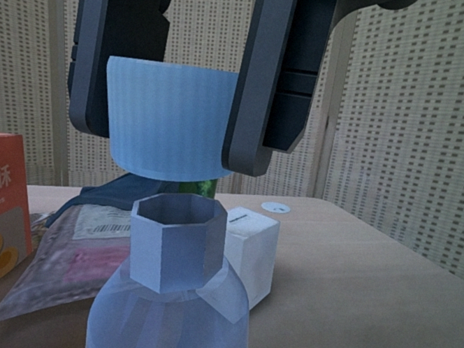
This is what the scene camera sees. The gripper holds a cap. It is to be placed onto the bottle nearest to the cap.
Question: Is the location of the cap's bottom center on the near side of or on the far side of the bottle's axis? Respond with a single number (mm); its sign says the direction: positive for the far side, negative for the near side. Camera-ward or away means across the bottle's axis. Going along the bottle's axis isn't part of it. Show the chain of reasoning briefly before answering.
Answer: Bottom at (181, 155), bottle at (180, 207)
Gap along the axis ≈ 16.2 mm
Pushed straight on, it lands at (178, 211)
Its miss has a component of 4.6 px to the near side
Scale that way ≈ 1.28 px/mm
Offset = 4.6 / 1.28 = 3.6 mm
=> -3.6

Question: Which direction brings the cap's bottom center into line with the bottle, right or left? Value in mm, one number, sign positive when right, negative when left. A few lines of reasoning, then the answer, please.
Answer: Bottom at (181, 155), bottle at (180, 207)
Gap along the axis ≈ 16.2 mm
Pushed straight on, it lands at (178, 211)
Its miss has a component of 1.7 px left
Scale that way ≈ 3.5 px/mm
Offset = 1.7 / 3.5 = 0.5 mm
=> +0.5

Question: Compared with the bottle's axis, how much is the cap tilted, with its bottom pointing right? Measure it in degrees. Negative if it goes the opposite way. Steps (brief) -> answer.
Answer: Bottom at (181, 155)
20 mm back along its center line: (184, 76)
If it were straight, that would be at (185, 77)
The difference has a component of 1.4 px left
At about 4.19 px/mm, that's 1.4 / 4.19 = 0.3 mm
Its back end leans asin(0.3 / 20) = 1° that way, so its bottom points right
=> +1

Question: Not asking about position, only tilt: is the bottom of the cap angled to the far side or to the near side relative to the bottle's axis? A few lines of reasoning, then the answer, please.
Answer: Bottom at (181, 155)
20 mm back along its center line: (184, 76)
If it were straight, that would be at (185, 77)
The difference has a component of 2.5 px to the near side
At about 0.68 px/mm, that's 2.5 / 0.68 = 3.7 mm
Its back end leans asin(3.7 / 20) = 11° that way, so its bottom points to the far side
=> Far side

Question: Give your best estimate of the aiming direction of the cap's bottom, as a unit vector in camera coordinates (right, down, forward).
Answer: [-0.12, 0.92, 0.38]
